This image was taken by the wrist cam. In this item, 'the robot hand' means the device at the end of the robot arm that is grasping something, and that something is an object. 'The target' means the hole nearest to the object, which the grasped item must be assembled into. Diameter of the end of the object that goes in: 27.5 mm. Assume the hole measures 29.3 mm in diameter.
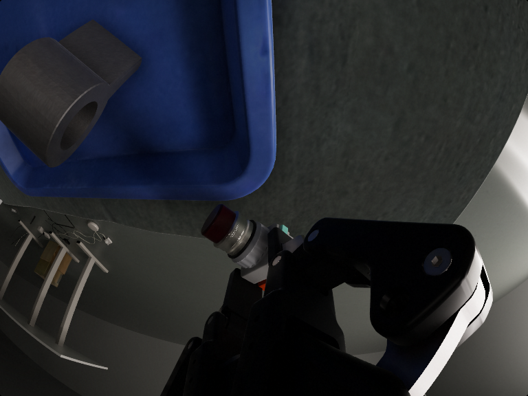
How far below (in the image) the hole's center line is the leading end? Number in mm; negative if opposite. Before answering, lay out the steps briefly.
Leading end at (210, 218), hole at (79, 125)
Gap along the axis ≈ 87.7 mm
Pushed straight in, it lands at (81, 121)
Its miss has a component of 5.0 px up in the image
Scale that way ≈ 2.02 px/mm
Offset = 5.0 / 2.02 = 2.5 mm
=> -2.5

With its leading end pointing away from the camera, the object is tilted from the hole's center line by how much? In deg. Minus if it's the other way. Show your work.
If it were straight, the object would be seen about 111° from end-on
It's seen about 101° from end-on
Its tail end leans 111 - 101 = 10° toward the camera, so its leading end points away from the camera
=> 10

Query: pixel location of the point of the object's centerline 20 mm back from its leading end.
(238, 237)

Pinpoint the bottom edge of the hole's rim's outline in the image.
(62, 150)

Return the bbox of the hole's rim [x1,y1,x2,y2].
[60, 101, 97, 150]

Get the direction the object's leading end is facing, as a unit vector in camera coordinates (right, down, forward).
[-0.75, -0.57, -0.32]

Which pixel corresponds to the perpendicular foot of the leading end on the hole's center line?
(207, 221)

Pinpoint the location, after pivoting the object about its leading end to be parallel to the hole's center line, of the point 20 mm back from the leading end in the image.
(236, 235)

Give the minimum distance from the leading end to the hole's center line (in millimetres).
2.6
